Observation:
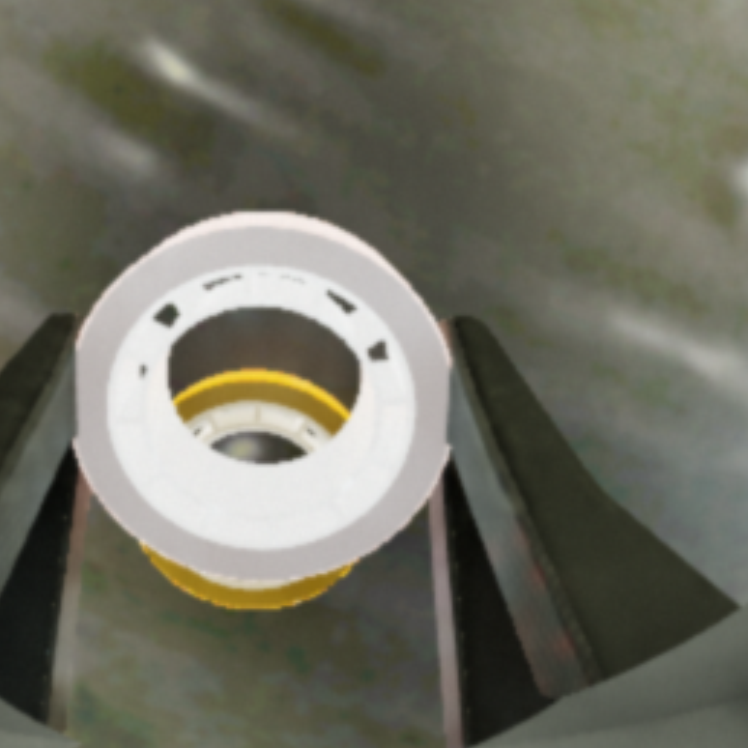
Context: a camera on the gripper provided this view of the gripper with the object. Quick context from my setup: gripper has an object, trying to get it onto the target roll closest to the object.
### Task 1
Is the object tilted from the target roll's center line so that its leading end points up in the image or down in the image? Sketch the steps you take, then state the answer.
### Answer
Leading end at [264, 375]
10 mm back along its center line: [262, 396]
If it were straight, that would be at [262, 385]
The difference has a component of 11.5 px down in the image
At about 8.08 px/mm, that's 11.5 / 8.08 = 1.4 mm
Its back end leans asin(1.4 / 10) = 8° that way, so its leading end points up in the image
Final answer: Up
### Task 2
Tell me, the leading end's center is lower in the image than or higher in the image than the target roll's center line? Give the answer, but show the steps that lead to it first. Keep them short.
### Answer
Leading end at [264, 375], target roll at [252, 498]
Gap along the axis ≈ 32.0 mm
Pushed straight on, it lands at [268, 353]
Its miss has a component of 145.5 px up in the image
Scale that way ≈ 5.69 px/mm
Offset = 145.5 / 5.69 = 25.6 mm
Final answer: Higher
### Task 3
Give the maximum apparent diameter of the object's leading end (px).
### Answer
335
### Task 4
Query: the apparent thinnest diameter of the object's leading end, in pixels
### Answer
312
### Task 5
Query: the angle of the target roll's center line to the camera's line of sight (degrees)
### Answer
15
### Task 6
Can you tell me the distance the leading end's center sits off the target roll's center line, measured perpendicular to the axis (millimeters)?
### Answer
25.7
